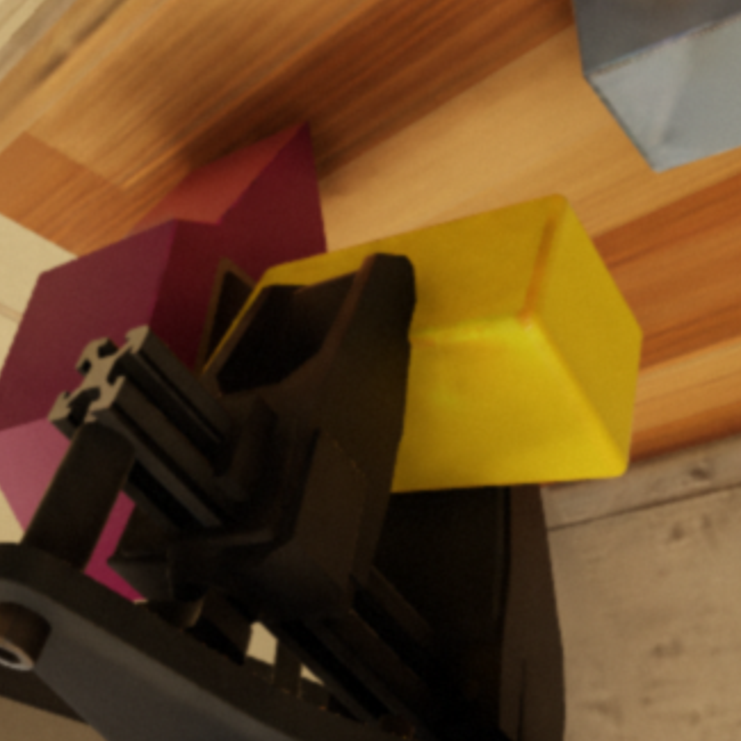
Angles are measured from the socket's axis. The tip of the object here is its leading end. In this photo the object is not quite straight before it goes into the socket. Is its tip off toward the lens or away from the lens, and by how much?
Away from the lens, 3.0°
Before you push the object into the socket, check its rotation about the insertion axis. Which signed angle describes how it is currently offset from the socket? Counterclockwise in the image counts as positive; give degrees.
-18.3°
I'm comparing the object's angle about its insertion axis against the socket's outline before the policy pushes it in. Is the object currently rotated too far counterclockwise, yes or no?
No.
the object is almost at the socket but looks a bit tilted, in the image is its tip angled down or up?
its tip is angled up.
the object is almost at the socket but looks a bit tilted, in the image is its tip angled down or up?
its tip is angled up.
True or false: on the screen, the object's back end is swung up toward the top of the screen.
False
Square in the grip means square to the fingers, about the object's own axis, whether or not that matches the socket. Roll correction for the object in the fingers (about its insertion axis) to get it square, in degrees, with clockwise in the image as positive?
-7.9°
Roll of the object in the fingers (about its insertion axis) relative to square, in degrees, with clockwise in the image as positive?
7.9°
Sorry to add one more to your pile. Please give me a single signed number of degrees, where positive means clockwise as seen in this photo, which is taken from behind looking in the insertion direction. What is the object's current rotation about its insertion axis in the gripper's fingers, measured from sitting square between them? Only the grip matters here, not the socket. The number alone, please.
7.9
